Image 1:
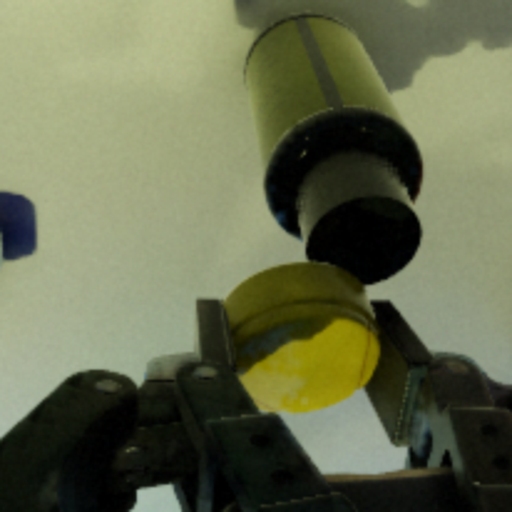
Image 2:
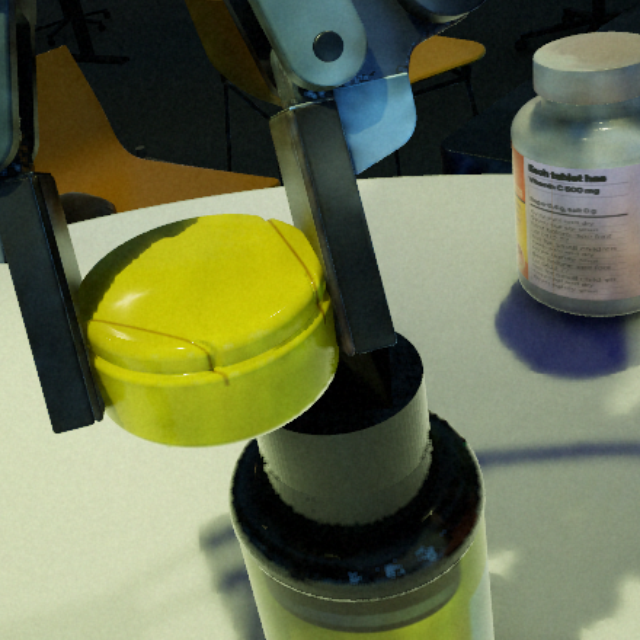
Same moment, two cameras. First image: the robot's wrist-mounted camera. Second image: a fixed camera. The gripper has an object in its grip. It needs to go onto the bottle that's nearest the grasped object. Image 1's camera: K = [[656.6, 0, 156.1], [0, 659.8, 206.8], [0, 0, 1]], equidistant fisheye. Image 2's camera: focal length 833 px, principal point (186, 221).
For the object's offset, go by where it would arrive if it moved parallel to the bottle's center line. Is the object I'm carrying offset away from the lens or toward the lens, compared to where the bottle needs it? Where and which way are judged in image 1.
It's offset away from the lens.
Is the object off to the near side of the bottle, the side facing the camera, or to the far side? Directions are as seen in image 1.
far
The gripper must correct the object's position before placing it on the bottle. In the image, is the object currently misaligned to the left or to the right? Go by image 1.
To the left
